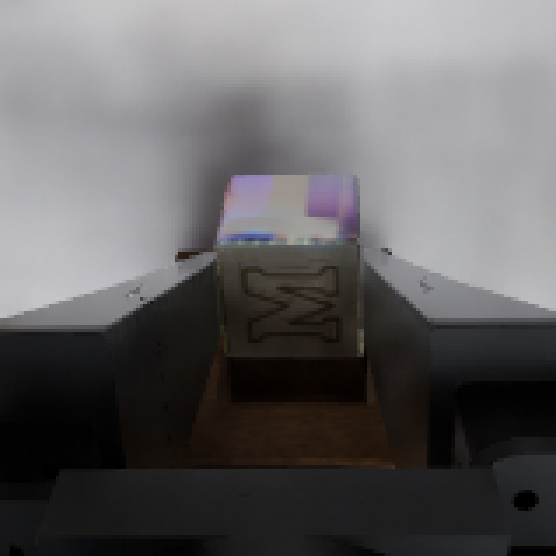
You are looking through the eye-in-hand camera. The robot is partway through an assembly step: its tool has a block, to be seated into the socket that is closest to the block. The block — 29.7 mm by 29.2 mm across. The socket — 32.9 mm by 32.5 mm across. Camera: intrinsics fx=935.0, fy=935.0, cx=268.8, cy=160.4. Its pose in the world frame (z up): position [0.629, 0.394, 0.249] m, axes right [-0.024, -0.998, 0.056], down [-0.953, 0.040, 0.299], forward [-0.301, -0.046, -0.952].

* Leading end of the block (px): (295, 318)
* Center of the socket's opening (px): (295, 362)
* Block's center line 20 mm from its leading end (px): (292, 244)
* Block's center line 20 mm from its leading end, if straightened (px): (294, 237)
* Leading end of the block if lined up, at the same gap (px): (295, 340)
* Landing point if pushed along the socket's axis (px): (296, 340)
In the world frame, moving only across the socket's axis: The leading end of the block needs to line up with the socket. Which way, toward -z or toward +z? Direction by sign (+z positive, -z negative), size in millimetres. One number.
10.2
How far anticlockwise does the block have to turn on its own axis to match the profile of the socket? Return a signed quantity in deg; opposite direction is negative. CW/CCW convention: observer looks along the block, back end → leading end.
1
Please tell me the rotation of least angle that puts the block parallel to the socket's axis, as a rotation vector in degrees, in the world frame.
[0, 10, -2]
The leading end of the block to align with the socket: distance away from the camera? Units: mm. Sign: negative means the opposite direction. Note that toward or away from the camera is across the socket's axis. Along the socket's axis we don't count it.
-10.2
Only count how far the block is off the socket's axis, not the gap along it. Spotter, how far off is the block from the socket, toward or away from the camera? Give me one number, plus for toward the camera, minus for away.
-10.2 mm
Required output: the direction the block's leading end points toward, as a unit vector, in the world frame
[-0.99, -0.03, -0.17]
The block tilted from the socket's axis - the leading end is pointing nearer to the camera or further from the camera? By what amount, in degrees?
Further, 10 degrees
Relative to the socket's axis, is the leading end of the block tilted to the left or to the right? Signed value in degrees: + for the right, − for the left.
1
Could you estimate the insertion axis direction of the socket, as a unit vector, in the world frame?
[-1.00, 0.00, 0.00]
